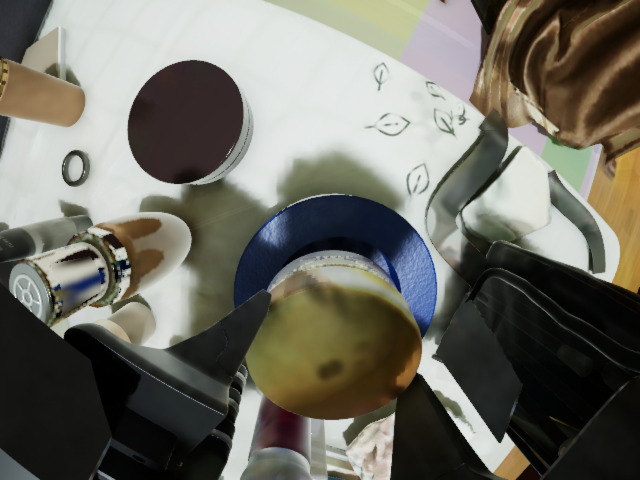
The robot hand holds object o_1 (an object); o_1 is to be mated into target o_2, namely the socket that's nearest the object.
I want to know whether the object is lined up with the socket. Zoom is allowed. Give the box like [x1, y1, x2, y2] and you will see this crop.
[170, 130, 440, 400]
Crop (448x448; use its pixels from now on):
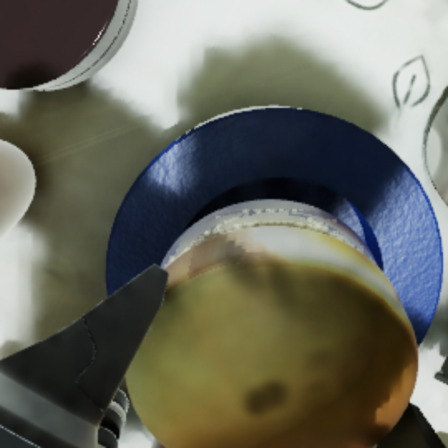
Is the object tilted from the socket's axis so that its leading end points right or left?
right
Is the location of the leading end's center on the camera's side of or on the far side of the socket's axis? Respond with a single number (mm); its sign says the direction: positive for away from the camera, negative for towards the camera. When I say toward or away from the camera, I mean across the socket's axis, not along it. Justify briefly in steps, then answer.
Leading end at (268, 305), socket at (278, 284)
Gap along the axis ≈ 18.7 mm
Pushed straight in, it lands at (265, 284)
Its miss has a component of 3.0 px towards the camera
Scale that way ≈ 2.82 px/mm
Offset = 3.0 / 2.82 = 1.1 mm
=> -1.1
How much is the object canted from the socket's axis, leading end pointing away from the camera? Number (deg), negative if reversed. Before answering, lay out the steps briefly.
Leading end at (268, 305)
30 mm back along its center line: (272, 367)
If it were straight, that would be at (276, 351)
The difference has a component of 15.9 px away from the camera
At about 3.51 px/mm, that's 15.9 / 3.51 = 4.5 mm
Its tail end leans asin(4.5 / 30) = 9° that way, so its leading end points towards the camera
=> -9
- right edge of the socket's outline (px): (383, 262)
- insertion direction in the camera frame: [-0.03, -0.16, 0.99]
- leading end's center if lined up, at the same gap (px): (283, 306)
